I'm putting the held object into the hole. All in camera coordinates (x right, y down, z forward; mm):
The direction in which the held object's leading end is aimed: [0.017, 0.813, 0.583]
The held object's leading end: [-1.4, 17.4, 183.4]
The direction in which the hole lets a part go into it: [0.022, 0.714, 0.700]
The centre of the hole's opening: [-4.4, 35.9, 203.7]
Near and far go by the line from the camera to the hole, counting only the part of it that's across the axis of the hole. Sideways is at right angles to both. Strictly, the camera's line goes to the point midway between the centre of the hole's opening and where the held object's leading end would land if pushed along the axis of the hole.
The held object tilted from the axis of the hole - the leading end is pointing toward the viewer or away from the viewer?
toward
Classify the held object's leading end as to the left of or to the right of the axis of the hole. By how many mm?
right, 4 mm
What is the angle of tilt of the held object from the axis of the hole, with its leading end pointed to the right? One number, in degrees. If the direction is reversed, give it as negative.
-1
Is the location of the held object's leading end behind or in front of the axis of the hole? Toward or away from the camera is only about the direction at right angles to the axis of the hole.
in front
